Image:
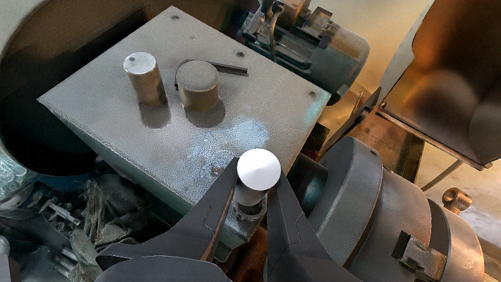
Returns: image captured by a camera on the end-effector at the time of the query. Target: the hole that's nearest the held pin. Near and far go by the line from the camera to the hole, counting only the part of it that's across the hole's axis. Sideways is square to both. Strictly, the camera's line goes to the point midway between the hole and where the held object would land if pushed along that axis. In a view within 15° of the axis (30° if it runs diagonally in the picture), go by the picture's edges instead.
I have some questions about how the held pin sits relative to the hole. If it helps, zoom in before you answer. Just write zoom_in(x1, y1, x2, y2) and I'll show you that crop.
zoom_in(200, 140, 300, 240)
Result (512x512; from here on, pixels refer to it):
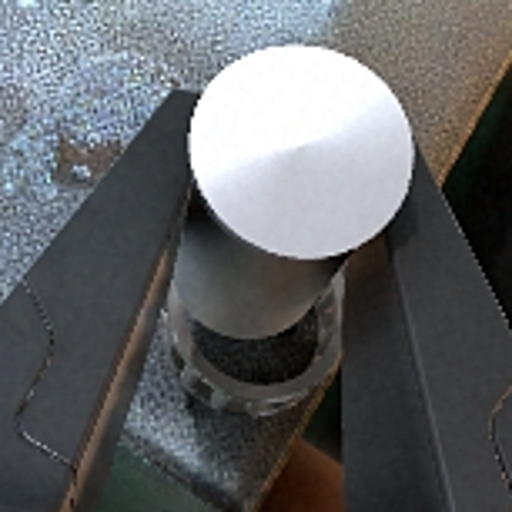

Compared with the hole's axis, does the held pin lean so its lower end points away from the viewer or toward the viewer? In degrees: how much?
Away, 1°

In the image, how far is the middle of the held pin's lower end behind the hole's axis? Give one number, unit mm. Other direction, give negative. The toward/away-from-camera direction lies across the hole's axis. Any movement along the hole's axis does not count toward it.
2.2

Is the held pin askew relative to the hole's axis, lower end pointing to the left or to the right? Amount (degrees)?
0°

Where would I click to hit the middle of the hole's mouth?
(261, 306)

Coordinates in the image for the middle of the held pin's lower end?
(246, 262)

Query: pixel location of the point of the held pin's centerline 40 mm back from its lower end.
(293, 164)

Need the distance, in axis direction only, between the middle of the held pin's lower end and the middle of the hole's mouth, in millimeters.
6.4 mm

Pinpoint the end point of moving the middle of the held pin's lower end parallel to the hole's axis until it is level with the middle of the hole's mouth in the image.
(240, 274)

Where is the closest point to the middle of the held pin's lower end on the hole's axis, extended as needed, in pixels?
(268, 295)
